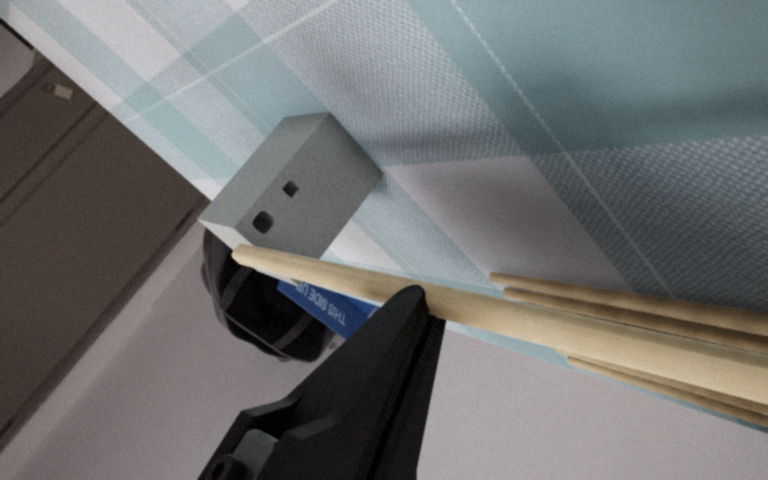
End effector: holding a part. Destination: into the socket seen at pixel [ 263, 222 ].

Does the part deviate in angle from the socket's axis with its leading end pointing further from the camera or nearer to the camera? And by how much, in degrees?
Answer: Further, 2°
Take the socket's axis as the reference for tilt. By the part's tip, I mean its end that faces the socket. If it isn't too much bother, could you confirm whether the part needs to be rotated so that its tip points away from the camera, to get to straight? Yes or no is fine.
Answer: No
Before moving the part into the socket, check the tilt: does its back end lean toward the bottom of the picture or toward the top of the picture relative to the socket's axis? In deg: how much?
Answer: Up, 2°
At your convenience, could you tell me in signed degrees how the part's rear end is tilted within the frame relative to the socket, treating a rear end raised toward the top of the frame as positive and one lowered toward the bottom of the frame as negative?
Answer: +2°
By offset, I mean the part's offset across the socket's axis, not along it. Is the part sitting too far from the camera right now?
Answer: No
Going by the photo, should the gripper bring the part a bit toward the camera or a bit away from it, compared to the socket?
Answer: A bit away from the camera, 9 mm.
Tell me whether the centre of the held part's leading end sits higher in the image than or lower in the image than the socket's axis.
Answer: Lower
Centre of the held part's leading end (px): [241, 253]
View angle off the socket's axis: 24°
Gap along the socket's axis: 11 mm
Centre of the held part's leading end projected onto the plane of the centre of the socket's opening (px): [228, 249]
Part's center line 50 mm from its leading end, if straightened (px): [318, 280]
